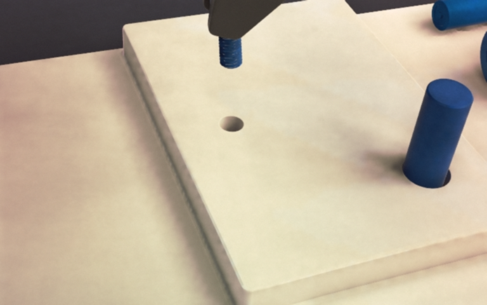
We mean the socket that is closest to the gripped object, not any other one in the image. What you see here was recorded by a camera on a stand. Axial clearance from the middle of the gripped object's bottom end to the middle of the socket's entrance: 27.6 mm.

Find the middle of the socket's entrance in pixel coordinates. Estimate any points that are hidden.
(231, 123)

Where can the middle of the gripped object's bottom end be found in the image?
(231, 62)

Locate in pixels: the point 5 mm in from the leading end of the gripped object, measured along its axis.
(230, 51)

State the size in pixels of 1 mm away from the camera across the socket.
1.7

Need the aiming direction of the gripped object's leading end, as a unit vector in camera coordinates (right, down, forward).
[0.02, 0.72, 0.69]

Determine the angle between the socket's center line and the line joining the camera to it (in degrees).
51°

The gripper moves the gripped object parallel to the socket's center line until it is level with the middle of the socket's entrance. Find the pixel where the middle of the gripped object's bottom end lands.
(226, 123)

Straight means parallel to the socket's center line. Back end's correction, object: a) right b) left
a

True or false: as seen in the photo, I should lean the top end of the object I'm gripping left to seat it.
False

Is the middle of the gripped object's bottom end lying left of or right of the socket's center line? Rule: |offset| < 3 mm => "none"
none

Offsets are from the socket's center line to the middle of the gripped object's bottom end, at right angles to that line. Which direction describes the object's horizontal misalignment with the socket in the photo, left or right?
Left

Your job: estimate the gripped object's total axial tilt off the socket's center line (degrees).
6°
